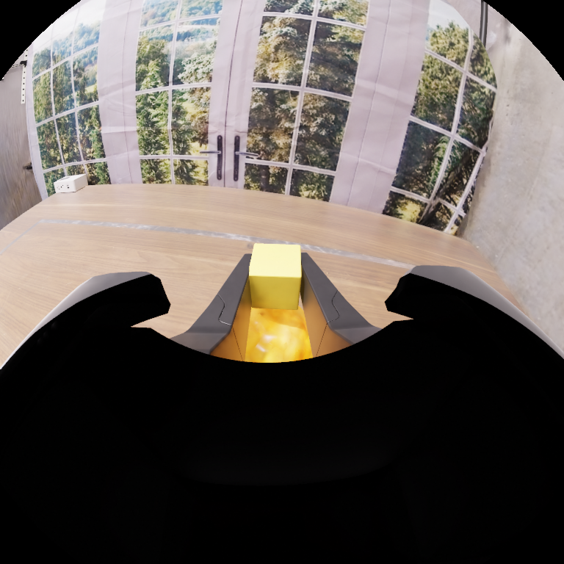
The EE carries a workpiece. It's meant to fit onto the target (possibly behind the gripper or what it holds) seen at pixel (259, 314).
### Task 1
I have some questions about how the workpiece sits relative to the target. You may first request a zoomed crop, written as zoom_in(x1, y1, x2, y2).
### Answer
zoom_in(200, 250, 320, 370)
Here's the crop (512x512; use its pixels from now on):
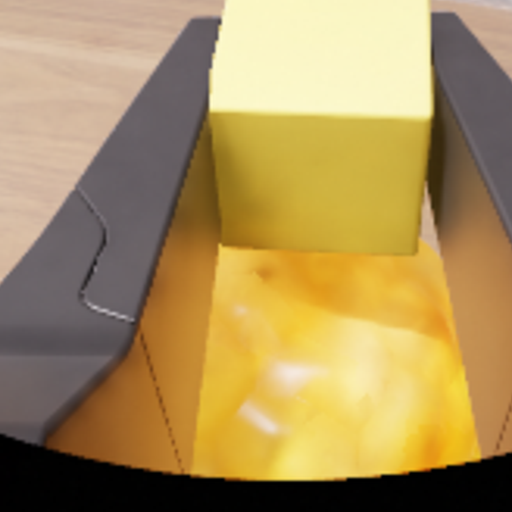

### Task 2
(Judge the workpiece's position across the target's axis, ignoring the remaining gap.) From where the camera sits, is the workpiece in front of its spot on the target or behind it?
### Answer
behind

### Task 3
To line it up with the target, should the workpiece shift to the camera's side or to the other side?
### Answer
the camera's side

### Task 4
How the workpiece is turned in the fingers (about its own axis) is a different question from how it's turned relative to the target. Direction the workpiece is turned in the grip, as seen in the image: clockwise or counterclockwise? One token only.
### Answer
clockwise

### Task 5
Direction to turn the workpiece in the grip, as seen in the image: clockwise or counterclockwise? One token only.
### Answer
counterclockwise

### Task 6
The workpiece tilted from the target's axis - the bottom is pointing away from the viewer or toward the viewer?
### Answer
Away

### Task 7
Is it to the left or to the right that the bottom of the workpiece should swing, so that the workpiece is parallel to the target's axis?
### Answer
Left
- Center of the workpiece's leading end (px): (324, 181)
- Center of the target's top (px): (251, 275)
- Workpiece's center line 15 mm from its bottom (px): (324, 98)
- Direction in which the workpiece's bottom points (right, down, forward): [-0.02, 0.70, 0.71]

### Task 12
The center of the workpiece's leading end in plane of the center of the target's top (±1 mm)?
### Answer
No
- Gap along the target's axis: 10.6 mm
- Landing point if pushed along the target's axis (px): (316, 237)
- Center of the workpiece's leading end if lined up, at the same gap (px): (256, 219)
